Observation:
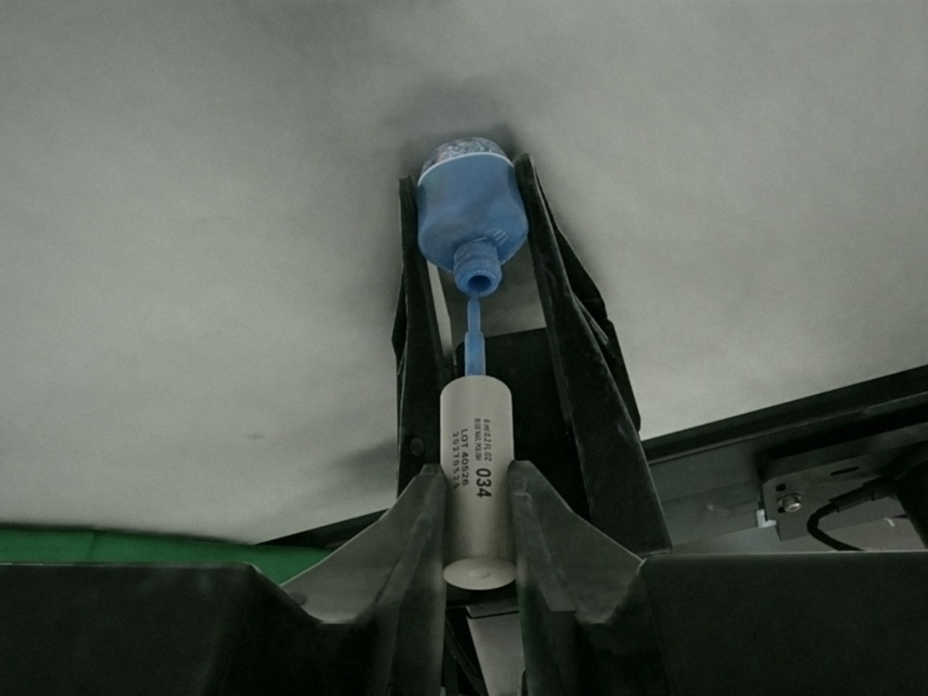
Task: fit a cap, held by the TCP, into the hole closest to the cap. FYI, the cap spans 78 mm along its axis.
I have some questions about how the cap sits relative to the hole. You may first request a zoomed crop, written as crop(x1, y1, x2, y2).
crop(410, 260, 560, 410)
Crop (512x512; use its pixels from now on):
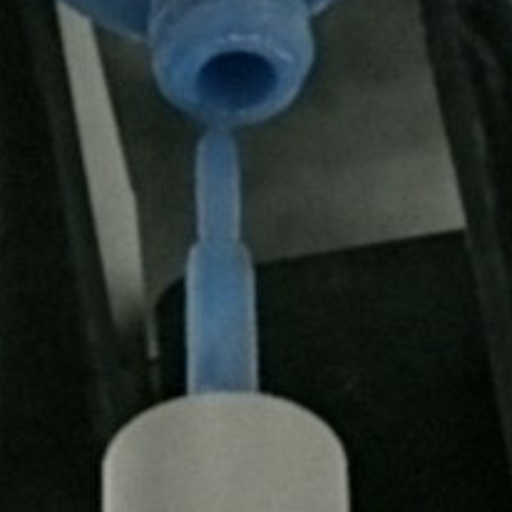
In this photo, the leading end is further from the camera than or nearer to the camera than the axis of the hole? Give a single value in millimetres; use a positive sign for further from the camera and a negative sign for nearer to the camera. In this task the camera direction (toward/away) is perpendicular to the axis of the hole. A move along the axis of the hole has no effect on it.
4
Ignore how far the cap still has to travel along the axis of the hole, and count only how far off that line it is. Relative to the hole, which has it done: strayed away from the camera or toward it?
away
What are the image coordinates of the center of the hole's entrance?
[235, 80]
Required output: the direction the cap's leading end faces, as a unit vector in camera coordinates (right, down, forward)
[-0.01, -0.73, 0.68]
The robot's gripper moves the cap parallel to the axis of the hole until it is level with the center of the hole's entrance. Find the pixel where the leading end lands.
[214, 119]
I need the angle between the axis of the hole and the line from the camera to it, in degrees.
46°
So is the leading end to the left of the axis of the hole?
Yes
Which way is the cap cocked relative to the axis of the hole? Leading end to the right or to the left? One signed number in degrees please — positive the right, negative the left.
4
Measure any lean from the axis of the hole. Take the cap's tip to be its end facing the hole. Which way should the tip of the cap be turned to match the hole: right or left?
Left
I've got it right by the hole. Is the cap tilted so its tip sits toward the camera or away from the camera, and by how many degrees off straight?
Tip away from the camera, 5°
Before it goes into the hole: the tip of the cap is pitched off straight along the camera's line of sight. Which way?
Away from the lens
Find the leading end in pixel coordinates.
[216, 133]
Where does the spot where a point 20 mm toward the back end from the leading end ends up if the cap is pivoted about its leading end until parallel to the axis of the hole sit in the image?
[242, 329]
